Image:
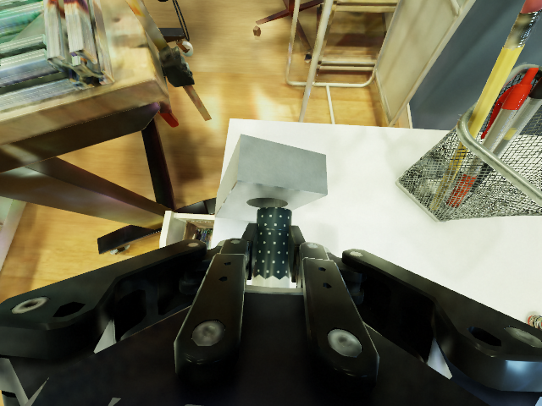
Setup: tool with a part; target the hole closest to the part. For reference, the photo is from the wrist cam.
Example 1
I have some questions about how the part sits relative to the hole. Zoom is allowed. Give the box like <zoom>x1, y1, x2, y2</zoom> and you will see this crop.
<zoom>190, 180, 340, 330</zoom>
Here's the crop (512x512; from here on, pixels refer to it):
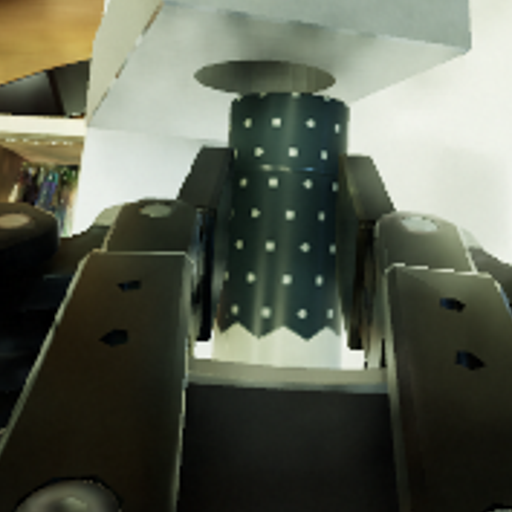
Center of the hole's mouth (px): [264, 80]
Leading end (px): [290, 104]
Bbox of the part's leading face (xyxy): [230, 90, 349, 116]
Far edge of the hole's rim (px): [265, 96]
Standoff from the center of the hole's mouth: 6 mm
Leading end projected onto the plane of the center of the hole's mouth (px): [290, 77]
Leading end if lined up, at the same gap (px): [263, 106]
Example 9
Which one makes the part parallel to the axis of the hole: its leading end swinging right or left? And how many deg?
Left, 1°
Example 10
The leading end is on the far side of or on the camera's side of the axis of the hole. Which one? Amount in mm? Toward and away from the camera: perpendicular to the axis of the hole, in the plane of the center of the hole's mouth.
Can't tell exactly from this view: probably between 10 mm to the camera's side and 1 mm to the far side. I'd look again from closer, or from another side.
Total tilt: 1°
